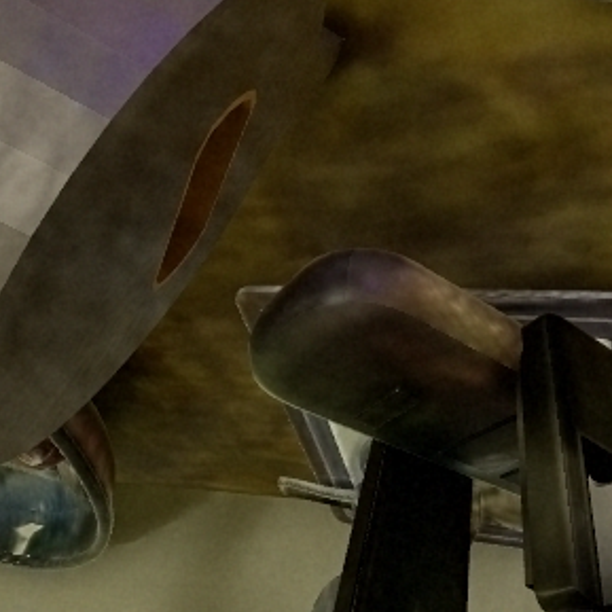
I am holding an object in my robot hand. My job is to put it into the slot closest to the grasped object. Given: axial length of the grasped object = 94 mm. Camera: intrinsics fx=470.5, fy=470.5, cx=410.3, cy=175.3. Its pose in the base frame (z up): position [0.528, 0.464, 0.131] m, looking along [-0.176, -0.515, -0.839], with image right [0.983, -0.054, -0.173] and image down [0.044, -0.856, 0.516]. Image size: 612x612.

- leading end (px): [274, 302]
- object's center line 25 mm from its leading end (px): [404, 364]
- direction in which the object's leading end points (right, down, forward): [-0.78, -0.52, -0.35]
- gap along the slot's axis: 19 mm
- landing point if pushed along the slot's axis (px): [158, 242]
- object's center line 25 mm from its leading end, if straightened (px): [416, 375]

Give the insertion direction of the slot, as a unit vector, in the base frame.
[-0.84, 0.54, 0.00]

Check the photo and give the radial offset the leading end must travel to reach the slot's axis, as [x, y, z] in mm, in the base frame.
[0.1, 0.1, -11.7]

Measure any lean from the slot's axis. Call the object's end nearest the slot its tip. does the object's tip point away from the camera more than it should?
no

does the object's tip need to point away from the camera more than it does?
yes

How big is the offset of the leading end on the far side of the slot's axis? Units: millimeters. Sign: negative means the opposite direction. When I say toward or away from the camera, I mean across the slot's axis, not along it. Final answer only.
-8

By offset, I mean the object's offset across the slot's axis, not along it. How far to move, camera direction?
8 mm away from the camera.
